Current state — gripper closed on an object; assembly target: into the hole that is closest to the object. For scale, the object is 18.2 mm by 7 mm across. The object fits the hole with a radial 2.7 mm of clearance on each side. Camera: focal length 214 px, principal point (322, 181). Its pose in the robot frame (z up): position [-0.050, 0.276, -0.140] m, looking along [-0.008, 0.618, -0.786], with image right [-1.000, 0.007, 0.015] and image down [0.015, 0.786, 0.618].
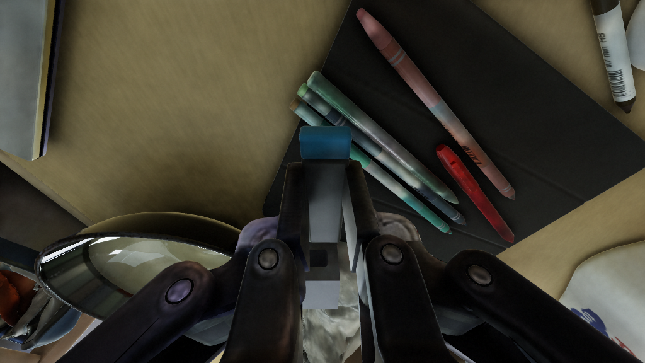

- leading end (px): (324, 238)
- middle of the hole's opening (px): (308, 258)
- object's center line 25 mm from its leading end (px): (324, 211)
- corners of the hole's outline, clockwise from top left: (291, 249), (327, 249), (327, 266), (289, 267)
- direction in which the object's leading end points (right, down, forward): [0.00, 0.71, 0.71]
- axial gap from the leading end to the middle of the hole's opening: 18.4 mm
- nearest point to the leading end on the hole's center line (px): (307, 240)
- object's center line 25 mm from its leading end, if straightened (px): (324, 207)
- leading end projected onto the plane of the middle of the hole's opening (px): (324, 256)
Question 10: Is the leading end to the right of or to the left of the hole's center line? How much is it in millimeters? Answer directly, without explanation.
9.8 mm right
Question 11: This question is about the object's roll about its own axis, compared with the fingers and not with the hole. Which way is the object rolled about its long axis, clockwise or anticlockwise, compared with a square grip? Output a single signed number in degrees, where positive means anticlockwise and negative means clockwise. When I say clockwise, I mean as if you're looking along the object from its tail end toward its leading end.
-2
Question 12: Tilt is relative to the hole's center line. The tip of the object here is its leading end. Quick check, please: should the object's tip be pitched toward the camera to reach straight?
Yes
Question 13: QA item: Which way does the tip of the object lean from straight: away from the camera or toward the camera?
The tip leans 7° away from the camera.
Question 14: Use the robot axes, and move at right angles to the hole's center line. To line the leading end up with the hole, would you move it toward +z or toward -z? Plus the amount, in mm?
1.2 mm +z
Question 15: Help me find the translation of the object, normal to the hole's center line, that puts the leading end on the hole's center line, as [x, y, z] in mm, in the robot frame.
[9.7, 0.0, 1.2]
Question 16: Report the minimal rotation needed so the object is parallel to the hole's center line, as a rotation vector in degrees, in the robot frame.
[7, 0, 0]
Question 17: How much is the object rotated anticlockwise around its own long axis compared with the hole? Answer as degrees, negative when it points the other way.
-1
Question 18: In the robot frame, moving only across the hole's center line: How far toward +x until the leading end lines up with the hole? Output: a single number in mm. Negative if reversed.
+9.7
